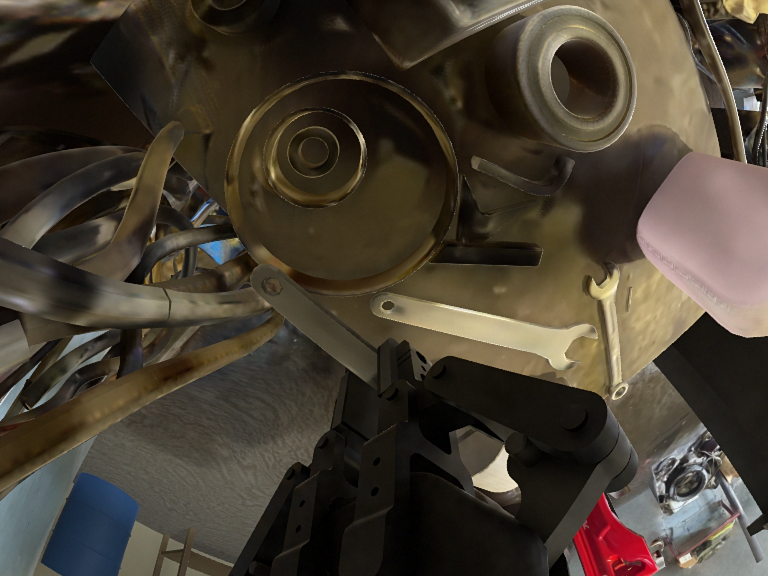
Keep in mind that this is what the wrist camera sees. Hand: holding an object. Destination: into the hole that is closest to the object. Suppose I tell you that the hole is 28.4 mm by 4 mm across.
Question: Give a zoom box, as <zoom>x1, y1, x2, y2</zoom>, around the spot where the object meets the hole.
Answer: <zoom>350, 300, 570, 520</zoom>
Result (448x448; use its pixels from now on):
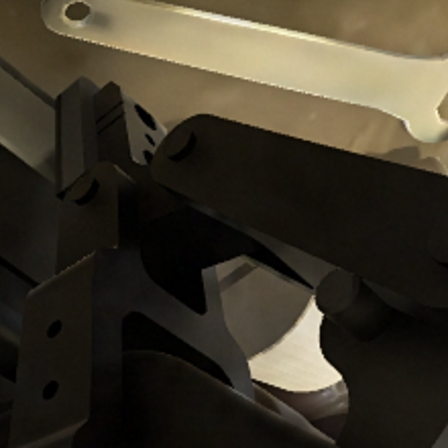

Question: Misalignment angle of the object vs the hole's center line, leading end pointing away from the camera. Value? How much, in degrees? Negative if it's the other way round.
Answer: 0

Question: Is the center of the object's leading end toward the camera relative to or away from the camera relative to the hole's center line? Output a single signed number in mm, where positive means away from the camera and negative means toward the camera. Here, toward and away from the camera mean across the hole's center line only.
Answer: -4

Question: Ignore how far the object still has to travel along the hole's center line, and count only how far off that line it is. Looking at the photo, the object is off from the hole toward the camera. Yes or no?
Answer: Yes

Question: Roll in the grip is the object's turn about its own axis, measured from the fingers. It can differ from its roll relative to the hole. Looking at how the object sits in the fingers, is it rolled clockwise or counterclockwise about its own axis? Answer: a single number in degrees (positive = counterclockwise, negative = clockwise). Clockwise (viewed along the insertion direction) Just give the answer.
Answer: -6

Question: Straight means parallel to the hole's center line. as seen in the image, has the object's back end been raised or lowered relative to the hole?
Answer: it's been raised.

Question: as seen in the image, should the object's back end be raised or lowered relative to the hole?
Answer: it should be lowered.

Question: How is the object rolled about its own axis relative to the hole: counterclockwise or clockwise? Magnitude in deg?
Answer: clockwise, 4 deg

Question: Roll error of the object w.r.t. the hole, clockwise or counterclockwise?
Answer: clockwise
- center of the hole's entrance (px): [241, 271]
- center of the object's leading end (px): [232, 275]
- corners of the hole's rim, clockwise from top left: [202, 292], [279, 237], [283, 248], [205, 303]
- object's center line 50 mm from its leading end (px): [108, 184]
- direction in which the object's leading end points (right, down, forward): [0.69, 0.64, 0.34]
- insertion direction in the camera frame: [0.74, 0.57, 0.37]
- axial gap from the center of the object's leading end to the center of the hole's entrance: 7 mm
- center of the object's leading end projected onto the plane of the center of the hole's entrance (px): [247, 283]
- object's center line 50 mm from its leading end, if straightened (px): [96, 201]
